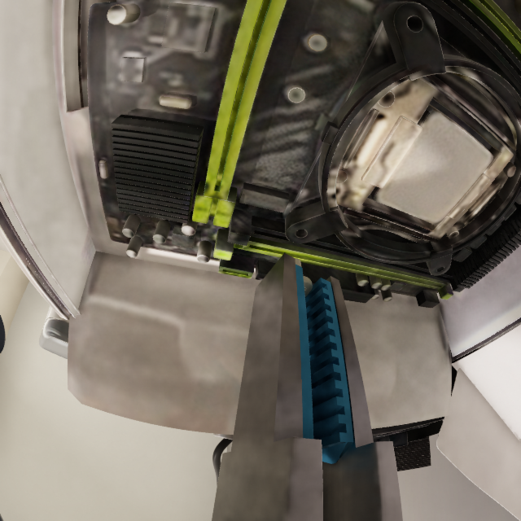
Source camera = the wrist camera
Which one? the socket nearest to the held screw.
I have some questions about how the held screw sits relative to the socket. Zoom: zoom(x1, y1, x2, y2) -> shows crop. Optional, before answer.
zoom(250, 190, 350, 290)
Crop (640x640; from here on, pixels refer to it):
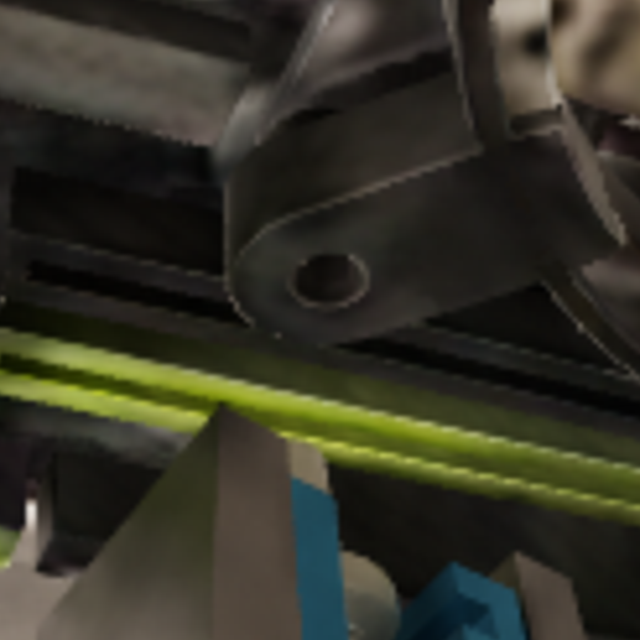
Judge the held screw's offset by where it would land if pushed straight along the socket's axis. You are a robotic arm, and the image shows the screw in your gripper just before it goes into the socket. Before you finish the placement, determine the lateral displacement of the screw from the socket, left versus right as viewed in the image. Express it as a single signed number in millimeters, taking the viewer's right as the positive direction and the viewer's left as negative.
-3 mm
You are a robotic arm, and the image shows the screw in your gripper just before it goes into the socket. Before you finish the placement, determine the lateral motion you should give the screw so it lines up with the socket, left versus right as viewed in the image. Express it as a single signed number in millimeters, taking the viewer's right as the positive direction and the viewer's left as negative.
+3 mm
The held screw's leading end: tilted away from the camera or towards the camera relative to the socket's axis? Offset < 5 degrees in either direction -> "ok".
Away
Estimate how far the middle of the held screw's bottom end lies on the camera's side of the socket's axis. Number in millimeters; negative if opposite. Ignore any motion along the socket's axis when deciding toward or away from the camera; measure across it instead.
0
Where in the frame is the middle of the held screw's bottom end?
(288, 464)
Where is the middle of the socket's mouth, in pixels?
(329, 281)
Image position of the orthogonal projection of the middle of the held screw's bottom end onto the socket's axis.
(346, 455)
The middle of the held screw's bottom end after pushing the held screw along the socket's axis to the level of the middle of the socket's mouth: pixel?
(276, 291)
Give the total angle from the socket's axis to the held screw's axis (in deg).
17 degrees
